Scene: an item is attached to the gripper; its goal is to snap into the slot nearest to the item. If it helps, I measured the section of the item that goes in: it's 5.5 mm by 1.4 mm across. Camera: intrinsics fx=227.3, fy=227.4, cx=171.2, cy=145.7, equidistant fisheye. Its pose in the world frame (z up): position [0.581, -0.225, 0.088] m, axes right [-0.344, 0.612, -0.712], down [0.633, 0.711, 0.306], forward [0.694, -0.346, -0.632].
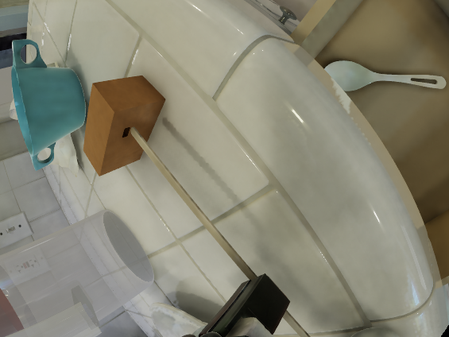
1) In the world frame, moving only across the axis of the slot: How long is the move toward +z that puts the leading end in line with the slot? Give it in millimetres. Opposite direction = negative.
0.3
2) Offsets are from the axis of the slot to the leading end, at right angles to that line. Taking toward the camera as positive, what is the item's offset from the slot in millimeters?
4.7 mm
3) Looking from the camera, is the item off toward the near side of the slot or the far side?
Near side
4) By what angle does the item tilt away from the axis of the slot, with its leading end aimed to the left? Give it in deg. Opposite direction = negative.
0
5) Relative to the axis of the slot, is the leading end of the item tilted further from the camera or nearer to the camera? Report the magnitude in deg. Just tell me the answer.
1° further
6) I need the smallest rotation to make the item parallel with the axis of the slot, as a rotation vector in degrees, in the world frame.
[-1, 0, -1]
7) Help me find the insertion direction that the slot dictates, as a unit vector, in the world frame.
[0.00, -1.00, 0.00]
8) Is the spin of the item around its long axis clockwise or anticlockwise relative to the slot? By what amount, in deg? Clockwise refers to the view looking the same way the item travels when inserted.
Can't tell exactly from this view: probably between 37° clockwise and 10° anticlockwise. A closer look or another angle would help.
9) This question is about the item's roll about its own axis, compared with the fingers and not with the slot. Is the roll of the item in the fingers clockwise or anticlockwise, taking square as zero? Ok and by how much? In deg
Can't tell exactly from this view: somewhere between 23° clockwise and 24° anticlockwise. I'd look again from closer, or from another side.
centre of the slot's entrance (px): [126, 132]
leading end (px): [131, 129]
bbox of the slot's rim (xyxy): [122, 127, 130, 137]
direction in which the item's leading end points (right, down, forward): [-0.60, -0.71, 0.36]
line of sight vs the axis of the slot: 60°
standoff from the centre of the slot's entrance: 3.2 mm
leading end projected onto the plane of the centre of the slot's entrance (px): [128, 125]
